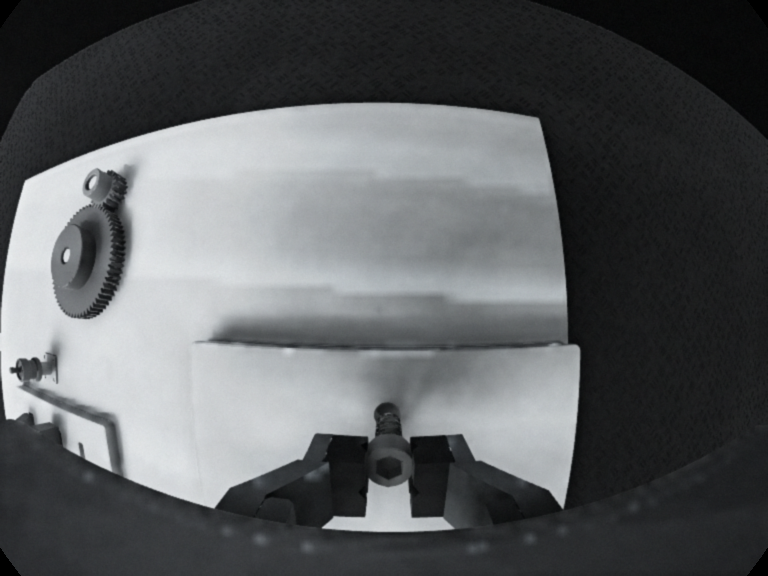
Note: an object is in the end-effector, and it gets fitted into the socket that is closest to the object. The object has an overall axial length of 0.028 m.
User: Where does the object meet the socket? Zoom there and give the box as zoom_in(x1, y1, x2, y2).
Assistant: zoom_in(330, 380, 430, 480)
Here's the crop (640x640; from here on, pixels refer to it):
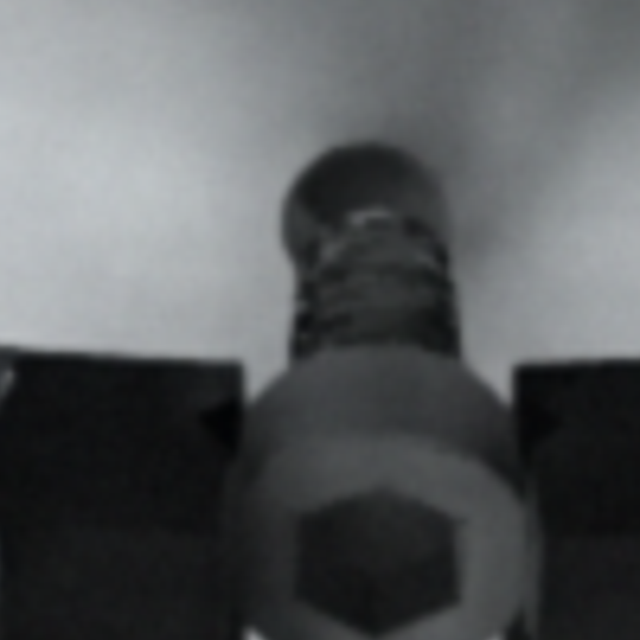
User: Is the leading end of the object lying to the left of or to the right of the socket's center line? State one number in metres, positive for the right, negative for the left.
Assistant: 0.0002
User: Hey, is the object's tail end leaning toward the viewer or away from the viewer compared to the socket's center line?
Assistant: Away
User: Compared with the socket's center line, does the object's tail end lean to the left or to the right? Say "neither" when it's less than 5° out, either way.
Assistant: neither
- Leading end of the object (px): (375, 276)
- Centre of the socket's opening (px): (367, 224)
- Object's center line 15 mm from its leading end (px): (376, 410)
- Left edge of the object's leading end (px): (295, 279)
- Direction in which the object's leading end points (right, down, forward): [0.01, -0.02, 1.00]
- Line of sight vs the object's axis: 25.2°
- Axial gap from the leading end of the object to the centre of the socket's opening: 0.0024 m
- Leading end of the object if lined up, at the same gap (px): (368, 235)
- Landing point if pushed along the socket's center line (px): (374, 264)
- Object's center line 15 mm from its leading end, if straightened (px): (381, 366)
